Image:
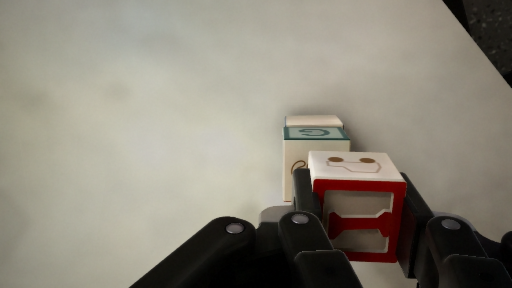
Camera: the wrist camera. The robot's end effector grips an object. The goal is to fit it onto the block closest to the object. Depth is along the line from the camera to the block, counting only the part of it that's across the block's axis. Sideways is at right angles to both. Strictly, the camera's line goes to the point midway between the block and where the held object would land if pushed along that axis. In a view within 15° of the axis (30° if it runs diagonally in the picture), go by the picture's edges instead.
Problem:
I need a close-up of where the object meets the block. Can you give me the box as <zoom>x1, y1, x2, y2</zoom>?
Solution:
<zoom>260, 90, 450, 280</zoom>
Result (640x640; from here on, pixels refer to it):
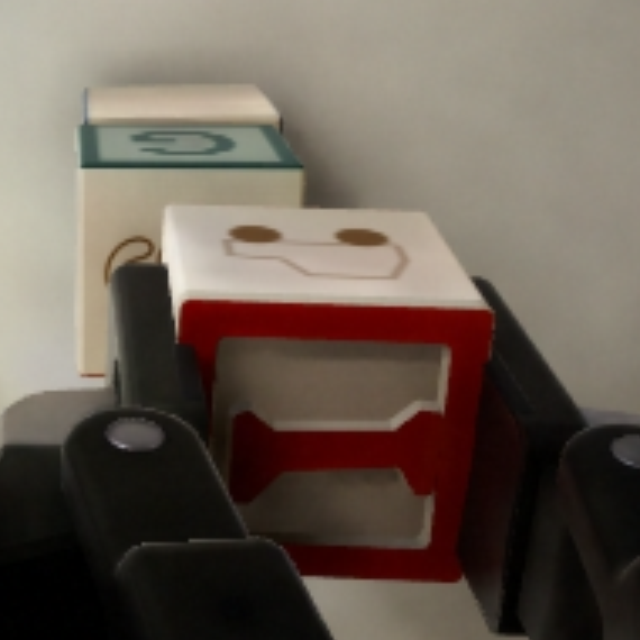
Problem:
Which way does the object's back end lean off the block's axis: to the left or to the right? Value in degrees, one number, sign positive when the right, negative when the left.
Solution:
-2
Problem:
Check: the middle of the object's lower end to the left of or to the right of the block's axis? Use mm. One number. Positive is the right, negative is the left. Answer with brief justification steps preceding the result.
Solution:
Leading end at (286, 326), block at (189, 274)
Gap along the axis ≈ 25.0 mm
Pushed straight on, it lands at (259, 266)
Its miss has a component of 68.1 px to the right
Scale that way ≈ 7.55 px/mm
Offset = 68.1 / 7.55 = 9.0 mm
Final answer: 9.0
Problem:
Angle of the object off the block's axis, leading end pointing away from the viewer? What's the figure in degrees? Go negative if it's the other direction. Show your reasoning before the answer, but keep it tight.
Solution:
If it were straight, the object would be seen about 20° from end-on
It's seen about 24° from end-on
Its back end leans 24 - 20 = 4° away from the viewer, so its leading end points toward the viewer
Final answer: -4
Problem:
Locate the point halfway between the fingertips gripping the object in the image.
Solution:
(286, 348)
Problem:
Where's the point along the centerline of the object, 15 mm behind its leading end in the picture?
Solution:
(303, 380)
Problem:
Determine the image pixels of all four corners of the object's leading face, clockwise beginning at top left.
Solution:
(164, 201), (428, 209), (403, 446), (152, 436)
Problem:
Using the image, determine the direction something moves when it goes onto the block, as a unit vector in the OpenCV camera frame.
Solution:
[0.05, -0.23, 0.97]
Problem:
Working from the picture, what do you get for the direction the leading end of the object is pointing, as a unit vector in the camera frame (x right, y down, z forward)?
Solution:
[0.06, -0.30, 0.95]
